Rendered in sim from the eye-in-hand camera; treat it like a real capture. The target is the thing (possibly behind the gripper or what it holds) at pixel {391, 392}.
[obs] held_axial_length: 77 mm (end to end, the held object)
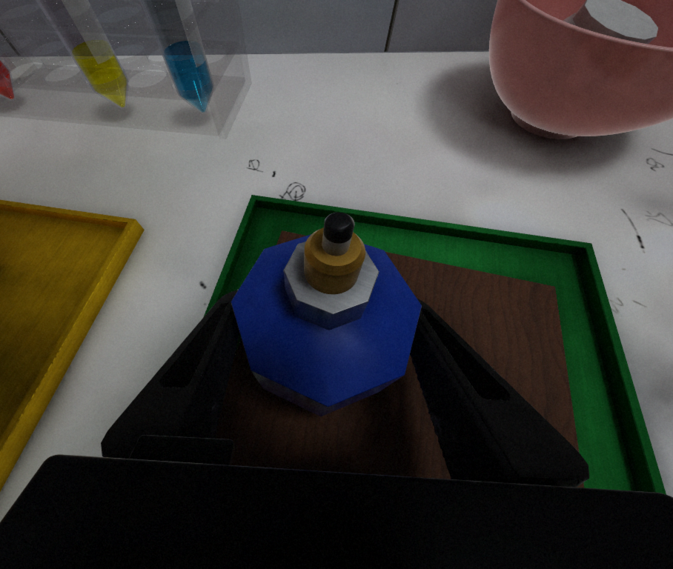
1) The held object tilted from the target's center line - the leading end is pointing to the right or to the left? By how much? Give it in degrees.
left, 1.3 deg
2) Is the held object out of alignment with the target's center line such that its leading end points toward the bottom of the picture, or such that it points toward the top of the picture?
down
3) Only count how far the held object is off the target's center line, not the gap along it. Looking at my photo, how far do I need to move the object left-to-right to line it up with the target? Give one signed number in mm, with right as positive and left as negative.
+32 mm
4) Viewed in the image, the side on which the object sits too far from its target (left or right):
Left
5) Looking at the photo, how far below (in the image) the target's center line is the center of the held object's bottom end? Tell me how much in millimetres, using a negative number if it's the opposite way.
-24
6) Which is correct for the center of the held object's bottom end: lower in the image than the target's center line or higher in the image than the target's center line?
higher
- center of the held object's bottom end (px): [319, 335]
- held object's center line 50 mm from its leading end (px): [329, 280]
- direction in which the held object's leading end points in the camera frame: [0.02, 0.50, 0.87]
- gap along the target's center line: 8 mm
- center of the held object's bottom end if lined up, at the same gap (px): [396, 390]
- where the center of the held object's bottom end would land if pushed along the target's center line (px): [318, 340]
